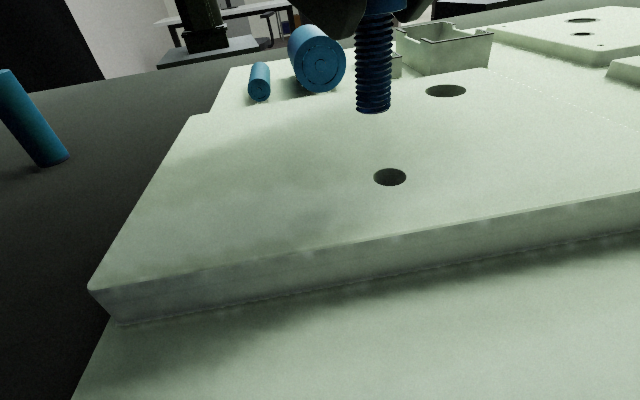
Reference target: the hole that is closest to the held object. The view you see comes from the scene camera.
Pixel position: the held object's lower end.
[373, 108]
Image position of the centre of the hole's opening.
[389, 176]
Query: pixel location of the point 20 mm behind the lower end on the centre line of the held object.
[373, 12]
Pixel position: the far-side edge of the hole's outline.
[389, 168]
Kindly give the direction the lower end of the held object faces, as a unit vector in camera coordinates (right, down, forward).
[0.10, 0.80, 0.59]
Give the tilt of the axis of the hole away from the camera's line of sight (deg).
57°
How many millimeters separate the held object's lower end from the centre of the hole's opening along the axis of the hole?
20.1 mm
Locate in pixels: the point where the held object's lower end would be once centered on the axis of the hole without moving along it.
[390, 106]
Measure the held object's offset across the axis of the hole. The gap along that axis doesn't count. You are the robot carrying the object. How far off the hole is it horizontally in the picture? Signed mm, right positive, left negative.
-4.2 mm
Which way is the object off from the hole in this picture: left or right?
left
